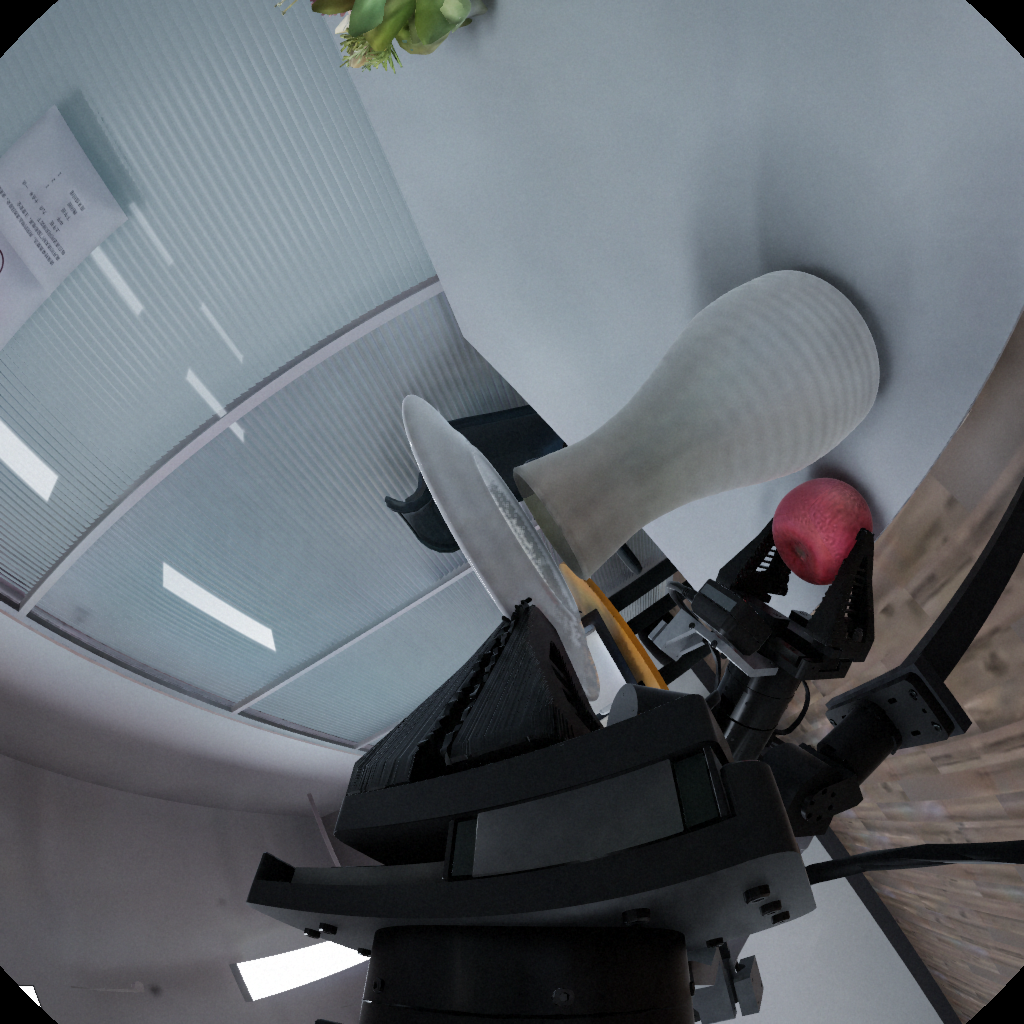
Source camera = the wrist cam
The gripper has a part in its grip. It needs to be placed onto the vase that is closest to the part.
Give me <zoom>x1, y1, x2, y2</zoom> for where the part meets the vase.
<zoom>360, 400, 660, 700</zoom>
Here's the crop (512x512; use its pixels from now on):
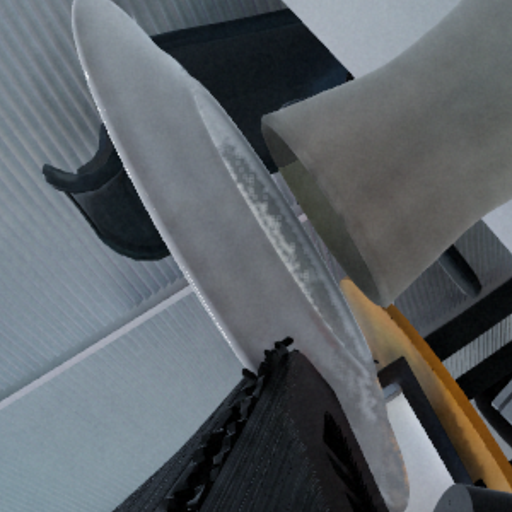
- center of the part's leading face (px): (285, 225)
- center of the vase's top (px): (320, 214)
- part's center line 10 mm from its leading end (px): (253, 245)
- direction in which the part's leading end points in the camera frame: [0.84, -0.53, -0.11]
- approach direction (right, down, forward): [0.84, -0.54, 0.08]
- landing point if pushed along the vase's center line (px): (315, 206)
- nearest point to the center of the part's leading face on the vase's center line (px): (291, 233)
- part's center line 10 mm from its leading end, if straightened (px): (253, 246)
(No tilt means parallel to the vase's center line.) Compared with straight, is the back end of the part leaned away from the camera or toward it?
Away from the camera
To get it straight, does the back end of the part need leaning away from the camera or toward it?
Toward the camera
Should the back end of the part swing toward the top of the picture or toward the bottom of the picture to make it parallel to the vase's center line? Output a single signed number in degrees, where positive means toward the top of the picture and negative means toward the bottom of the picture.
-1
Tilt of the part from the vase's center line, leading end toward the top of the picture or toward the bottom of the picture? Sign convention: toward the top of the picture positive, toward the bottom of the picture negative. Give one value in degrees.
-1
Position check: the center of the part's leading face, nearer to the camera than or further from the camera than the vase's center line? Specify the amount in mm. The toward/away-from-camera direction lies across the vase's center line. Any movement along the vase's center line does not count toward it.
Can't tell exactly from this view: probably between 9.0 mm nearer and 6.0 mm further. A closer look or another angle would help.
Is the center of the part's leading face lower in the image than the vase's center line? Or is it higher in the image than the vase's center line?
higher
